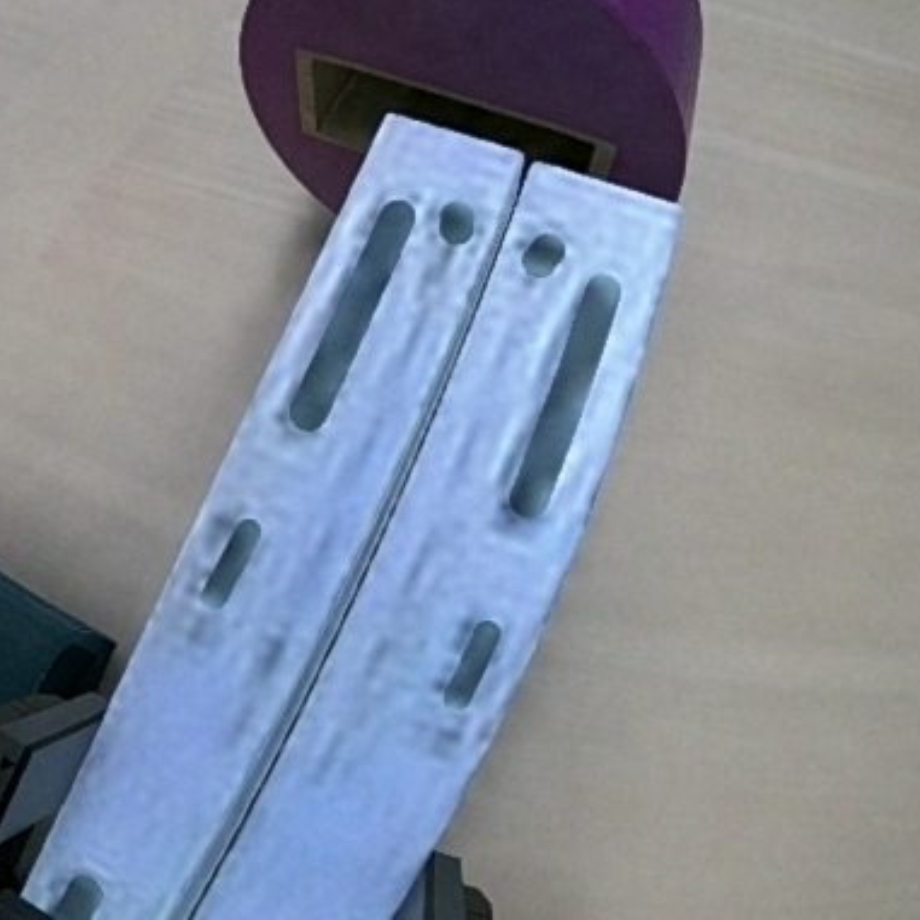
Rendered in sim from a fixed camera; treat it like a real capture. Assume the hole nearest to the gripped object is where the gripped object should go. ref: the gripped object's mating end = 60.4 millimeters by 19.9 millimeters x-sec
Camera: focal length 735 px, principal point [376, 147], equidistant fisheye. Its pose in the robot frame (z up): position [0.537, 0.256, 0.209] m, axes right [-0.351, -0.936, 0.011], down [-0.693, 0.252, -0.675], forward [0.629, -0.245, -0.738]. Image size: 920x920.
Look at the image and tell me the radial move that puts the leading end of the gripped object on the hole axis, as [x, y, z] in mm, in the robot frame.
[15.2, 15.7, -8.7]
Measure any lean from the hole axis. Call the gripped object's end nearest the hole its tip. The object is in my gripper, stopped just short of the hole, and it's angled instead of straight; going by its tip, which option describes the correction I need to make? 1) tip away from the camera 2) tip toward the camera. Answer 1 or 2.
1
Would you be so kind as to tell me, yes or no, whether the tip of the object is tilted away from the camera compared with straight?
No
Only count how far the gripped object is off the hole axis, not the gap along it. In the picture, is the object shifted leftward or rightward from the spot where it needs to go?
It's shifted rightward.
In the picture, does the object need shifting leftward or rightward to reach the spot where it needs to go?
It needs shifting leftward.
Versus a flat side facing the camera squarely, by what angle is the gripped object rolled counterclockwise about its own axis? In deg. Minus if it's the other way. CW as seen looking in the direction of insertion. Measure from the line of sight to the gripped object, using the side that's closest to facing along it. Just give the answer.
3
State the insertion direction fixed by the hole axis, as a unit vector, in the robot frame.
[0.72, -0.70, 0.00]
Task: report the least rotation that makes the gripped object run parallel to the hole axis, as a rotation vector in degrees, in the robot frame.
[11, 11, 0]
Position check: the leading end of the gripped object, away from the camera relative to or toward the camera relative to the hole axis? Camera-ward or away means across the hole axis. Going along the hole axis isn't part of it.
toward
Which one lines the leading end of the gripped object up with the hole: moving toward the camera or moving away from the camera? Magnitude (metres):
away, 0.0121 m
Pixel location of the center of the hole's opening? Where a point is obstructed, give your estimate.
[444, 137]
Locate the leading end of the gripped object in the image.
[531, 177]
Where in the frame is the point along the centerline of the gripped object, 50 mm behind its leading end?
[440, 413]
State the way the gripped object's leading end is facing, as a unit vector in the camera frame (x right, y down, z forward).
[0.39, -0.83, 0.40]
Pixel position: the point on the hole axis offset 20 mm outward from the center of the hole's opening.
[411, 202]
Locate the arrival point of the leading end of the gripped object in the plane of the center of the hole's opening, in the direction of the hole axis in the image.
[545, 140]
